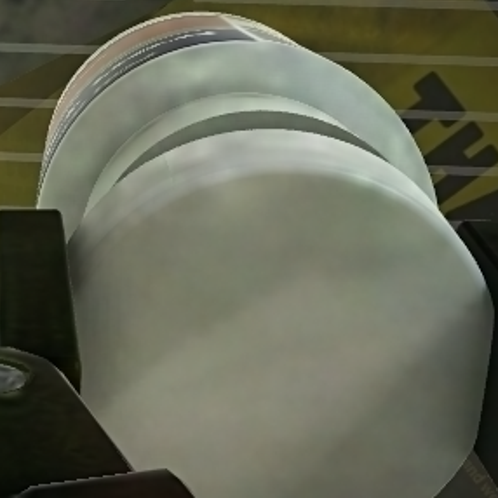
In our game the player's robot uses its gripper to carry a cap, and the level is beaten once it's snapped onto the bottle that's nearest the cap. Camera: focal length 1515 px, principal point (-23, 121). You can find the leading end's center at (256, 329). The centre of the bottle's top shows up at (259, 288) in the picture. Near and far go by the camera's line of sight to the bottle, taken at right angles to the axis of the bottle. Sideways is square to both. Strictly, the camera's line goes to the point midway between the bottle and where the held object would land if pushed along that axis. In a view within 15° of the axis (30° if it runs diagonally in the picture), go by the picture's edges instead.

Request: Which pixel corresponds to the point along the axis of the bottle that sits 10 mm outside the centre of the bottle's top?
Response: (269, 312)
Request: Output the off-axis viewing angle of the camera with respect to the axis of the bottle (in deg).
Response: 16.1°
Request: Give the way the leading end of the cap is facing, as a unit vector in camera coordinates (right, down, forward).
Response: [0.01, -0.33, 0.95]
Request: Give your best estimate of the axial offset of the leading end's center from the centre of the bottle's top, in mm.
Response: 6.7 mm
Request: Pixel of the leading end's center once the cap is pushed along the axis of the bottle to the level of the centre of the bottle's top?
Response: (249, 312)
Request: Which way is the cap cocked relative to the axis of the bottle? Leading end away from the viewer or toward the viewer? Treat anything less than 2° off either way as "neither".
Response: Toward
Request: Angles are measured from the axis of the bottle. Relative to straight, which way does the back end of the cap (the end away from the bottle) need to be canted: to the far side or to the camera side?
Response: Camera side
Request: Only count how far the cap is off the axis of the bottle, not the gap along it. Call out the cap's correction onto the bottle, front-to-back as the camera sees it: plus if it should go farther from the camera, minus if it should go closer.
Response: -2.2 mm
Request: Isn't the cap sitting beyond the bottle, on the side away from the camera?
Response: Yes
